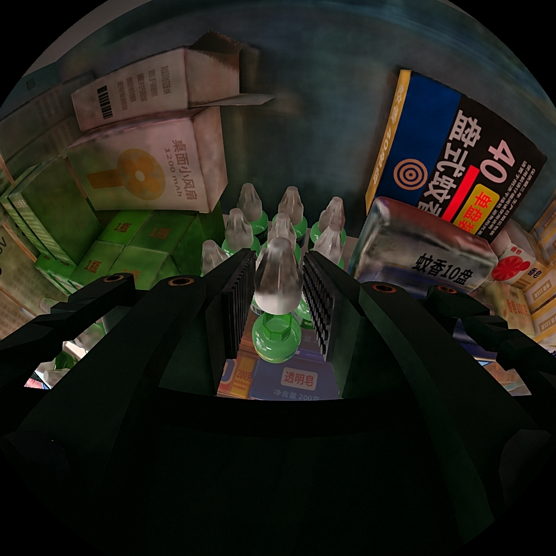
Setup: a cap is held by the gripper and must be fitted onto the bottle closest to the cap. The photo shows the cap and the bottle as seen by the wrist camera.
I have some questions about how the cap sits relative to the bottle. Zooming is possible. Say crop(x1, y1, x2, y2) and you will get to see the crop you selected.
crop(180, 190, 350, 360)
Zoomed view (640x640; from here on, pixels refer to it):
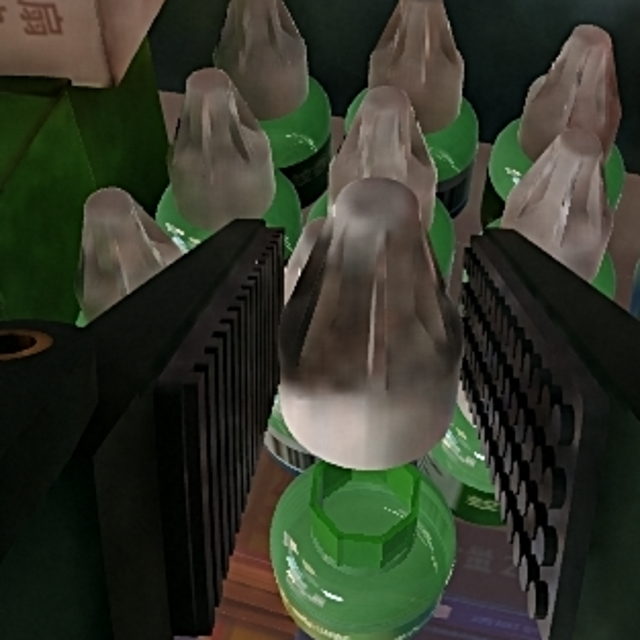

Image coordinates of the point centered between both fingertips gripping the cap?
(371, 306)

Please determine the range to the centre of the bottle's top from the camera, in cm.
15.8 cm

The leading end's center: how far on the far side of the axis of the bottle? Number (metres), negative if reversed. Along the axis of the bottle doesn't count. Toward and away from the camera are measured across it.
0.0022

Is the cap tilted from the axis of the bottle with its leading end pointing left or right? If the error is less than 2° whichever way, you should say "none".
none

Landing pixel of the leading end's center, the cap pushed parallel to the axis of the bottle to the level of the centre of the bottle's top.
(364, 480)

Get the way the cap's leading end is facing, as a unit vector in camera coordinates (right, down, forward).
[-0.03, 0.66, 0.75]

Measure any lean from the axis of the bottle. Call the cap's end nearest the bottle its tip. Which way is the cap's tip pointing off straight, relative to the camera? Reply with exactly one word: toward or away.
toward

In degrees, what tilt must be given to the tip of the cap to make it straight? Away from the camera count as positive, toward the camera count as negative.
+8°

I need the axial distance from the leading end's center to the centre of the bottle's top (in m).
0.0326 m

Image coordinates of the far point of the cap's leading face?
(371, 330)

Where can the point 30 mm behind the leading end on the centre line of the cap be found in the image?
(375, 253)

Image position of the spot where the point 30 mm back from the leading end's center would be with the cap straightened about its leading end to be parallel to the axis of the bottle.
(373, 278)
